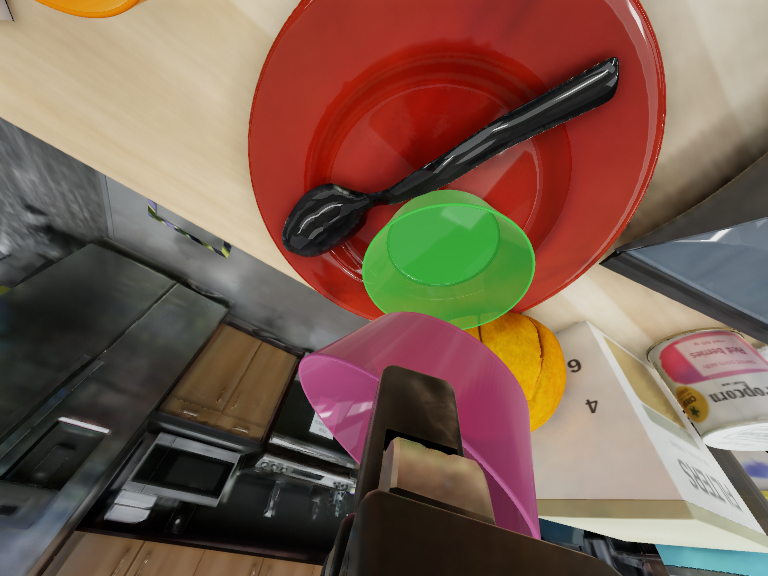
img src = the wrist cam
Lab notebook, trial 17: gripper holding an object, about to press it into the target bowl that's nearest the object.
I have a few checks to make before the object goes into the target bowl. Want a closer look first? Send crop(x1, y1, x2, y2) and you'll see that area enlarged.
crop(290, 130, 640, 480)
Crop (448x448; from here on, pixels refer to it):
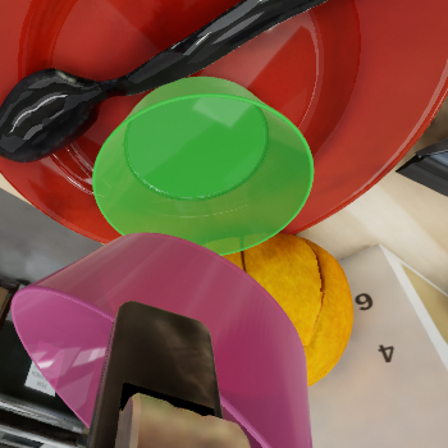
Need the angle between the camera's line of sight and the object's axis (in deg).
58°
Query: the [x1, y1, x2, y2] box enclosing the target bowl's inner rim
[96, 97, 309, 254]
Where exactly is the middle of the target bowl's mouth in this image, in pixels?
(195, 193)
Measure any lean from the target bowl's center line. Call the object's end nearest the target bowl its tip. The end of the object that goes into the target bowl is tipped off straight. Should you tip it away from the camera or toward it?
toward
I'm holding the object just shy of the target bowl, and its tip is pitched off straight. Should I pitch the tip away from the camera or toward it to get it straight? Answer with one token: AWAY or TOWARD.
TOWARD
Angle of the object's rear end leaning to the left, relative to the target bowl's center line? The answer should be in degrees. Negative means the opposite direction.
26
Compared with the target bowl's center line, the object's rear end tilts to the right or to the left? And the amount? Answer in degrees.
left, 26°
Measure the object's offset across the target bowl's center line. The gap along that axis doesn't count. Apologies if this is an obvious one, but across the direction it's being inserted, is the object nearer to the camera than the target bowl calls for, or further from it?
further
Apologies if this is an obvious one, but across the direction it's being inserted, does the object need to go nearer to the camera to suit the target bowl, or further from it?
nearer
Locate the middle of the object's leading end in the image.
(186, 316)
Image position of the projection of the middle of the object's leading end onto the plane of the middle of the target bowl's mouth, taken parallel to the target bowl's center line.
(184, 210)
